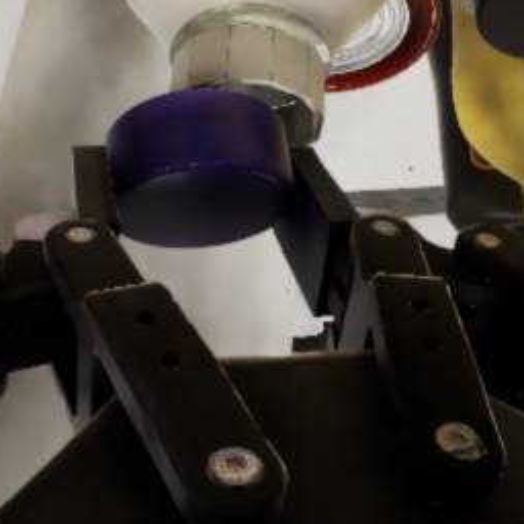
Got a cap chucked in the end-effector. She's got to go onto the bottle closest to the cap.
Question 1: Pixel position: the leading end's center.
(193, 140)
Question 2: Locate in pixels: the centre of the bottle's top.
(244, 123)
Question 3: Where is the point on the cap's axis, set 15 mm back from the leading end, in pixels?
(199, 201)
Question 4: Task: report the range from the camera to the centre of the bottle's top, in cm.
17.6 cm
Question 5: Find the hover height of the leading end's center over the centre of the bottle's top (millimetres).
7 mm
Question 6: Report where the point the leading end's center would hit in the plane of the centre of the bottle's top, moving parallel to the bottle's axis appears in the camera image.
(196, 112)
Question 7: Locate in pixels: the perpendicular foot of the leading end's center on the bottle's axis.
(242, 151)
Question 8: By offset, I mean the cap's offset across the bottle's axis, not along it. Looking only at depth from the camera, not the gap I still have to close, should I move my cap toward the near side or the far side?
Toward the far side.
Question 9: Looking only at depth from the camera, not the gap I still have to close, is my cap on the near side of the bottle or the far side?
It's on the near side.
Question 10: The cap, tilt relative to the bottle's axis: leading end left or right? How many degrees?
Left, 11°
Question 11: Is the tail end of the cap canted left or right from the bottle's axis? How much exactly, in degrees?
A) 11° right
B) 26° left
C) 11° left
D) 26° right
A
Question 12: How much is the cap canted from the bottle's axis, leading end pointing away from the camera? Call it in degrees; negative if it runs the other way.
1
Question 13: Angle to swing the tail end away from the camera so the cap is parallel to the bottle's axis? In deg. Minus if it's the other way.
1
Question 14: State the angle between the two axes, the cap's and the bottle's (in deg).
11°
